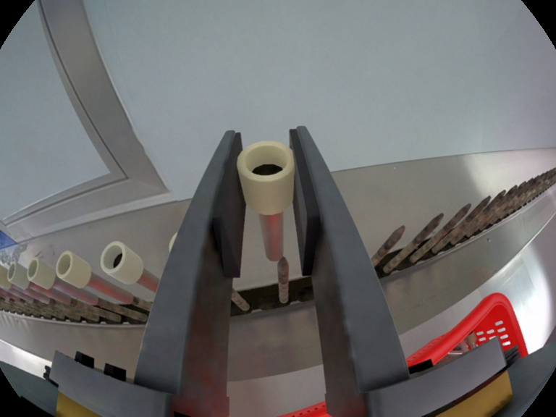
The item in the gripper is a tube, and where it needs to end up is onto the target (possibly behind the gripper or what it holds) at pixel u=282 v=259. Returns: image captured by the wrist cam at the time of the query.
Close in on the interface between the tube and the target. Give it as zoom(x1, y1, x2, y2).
zoom(220, 200, 320, 300)
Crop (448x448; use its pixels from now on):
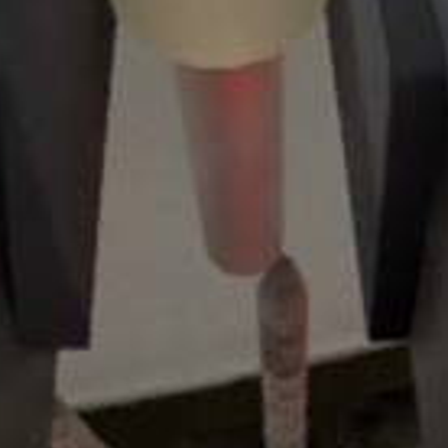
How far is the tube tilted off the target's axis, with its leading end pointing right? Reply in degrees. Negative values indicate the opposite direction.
-0.4
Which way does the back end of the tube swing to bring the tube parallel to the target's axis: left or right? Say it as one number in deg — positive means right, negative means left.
-0.4
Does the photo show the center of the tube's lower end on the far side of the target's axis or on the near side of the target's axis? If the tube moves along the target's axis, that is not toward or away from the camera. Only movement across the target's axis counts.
far side
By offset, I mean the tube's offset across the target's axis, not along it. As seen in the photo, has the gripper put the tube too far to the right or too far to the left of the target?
It has put it too far to the left.
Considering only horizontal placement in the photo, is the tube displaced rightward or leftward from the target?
It's displaced leftward.
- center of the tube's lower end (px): [244, 239]
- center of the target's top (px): [281, 265]
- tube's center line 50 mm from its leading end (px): [228, 63]
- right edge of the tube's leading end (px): [284, 237]
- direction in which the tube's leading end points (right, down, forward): [0.02, 0.56, 0.83]
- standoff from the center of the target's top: 4.4 mm
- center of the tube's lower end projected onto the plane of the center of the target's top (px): [245, 251]
